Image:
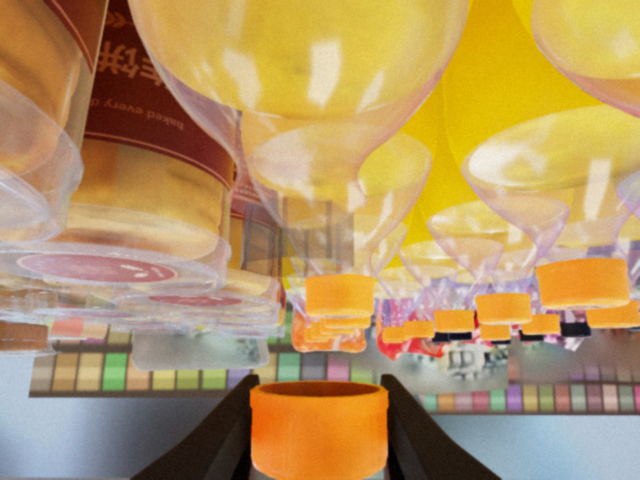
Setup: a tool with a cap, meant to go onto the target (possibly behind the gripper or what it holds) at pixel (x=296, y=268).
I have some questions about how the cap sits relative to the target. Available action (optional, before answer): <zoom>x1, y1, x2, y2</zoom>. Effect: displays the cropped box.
<zoom>180, 140, 520, 480</zoom>
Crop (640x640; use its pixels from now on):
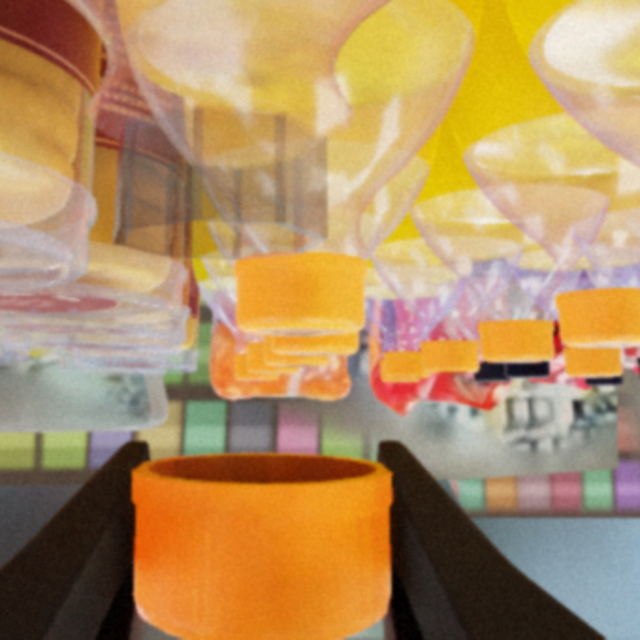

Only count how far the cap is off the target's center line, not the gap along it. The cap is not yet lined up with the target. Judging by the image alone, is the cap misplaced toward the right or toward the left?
Toward the right

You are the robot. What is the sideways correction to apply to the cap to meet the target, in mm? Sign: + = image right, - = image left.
-5.6 mm
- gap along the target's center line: 26.4 mm

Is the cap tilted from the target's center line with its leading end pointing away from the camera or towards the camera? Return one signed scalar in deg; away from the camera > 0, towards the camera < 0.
-3
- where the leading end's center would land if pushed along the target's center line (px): (263, 254)
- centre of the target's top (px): (218, 241)
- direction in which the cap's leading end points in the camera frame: [0.00, -0.98, 0.20]

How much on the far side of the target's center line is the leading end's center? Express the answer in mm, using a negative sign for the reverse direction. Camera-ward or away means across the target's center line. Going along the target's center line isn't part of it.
8.3

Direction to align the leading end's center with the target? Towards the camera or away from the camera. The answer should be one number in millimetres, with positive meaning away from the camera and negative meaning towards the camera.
-8.3
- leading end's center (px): (262, 467)
